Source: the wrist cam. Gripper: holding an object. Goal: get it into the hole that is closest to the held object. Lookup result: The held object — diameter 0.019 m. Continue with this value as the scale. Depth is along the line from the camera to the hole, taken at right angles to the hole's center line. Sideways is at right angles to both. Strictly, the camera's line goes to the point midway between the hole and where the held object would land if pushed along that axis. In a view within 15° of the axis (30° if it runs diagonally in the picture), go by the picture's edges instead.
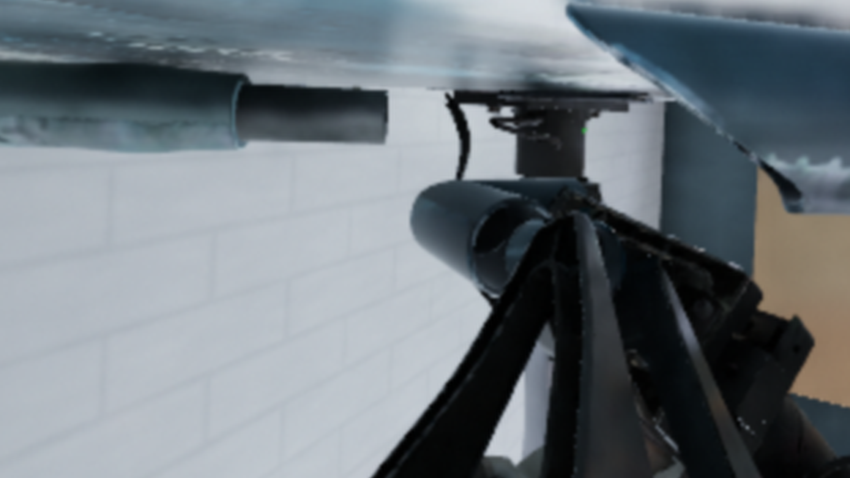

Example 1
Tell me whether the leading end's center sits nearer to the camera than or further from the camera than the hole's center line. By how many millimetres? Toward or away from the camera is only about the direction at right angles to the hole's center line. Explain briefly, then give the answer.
Leading end at (534, 257), hole at (515, 248)
Gap along the axis ≈ 8.4 mm
Pushed straight in, it lands at (520, 250)
Its miss has a component of 5.4 px further from the camera
Scale that way ≈ 3.18 px/mm
Offset = 5.4 / 3.18 = 1.7 mm
Answer: Further, 1.7 mm

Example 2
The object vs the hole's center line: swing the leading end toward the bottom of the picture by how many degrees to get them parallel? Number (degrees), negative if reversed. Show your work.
Leading end at (534, 257)
10 mm back along its center line: (557, 259)
If it were straight, that would be at (553, 266)
The difference has a component of 8.2 px toward the top of the picture
At about 4.13 px/mm, that's 8.2 / 4.13 = 2.0 mm
Its rear end leans asin(2.0 / 10) = 12° that way, so its leading end points toward the bottom of the picture
Answer: -12
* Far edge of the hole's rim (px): (549, 264)
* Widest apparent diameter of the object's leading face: 75 px
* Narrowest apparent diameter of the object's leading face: 59 px
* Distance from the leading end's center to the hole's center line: 1.7 mm
